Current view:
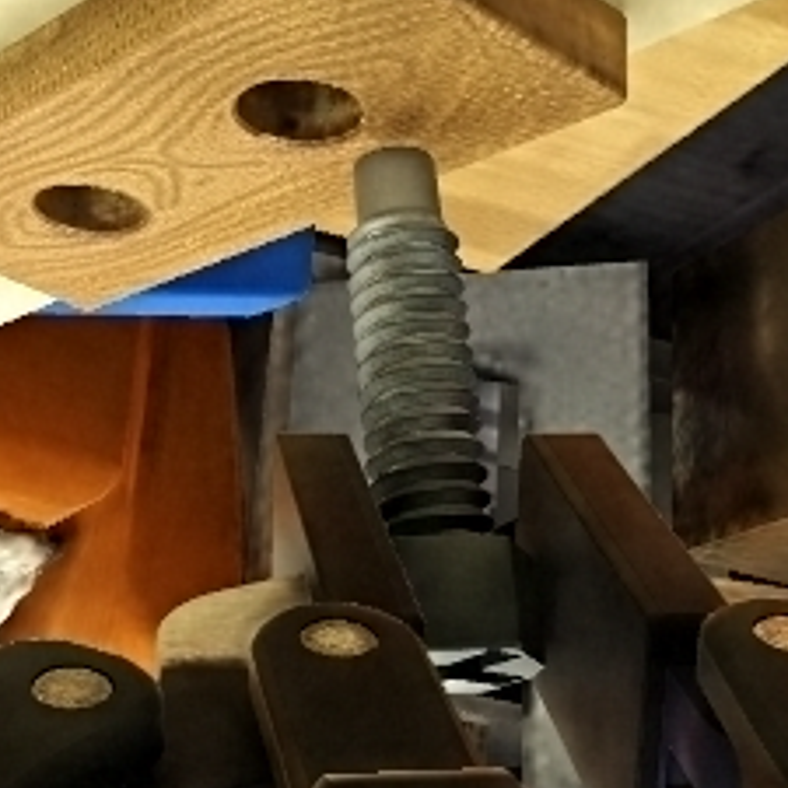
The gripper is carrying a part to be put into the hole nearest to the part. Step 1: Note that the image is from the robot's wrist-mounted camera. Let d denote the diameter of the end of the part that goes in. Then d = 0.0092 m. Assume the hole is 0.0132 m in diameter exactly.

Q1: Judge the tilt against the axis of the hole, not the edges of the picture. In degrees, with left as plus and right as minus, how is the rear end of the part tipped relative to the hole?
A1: -8°

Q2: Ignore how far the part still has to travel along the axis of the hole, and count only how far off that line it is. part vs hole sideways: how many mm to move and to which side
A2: 10.0 mm, left

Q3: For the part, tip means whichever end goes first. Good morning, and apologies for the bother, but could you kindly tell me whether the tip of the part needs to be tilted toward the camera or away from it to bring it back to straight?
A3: Toward

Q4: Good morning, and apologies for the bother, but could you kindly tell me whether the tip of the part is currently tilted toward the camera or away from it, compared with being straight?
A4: Away
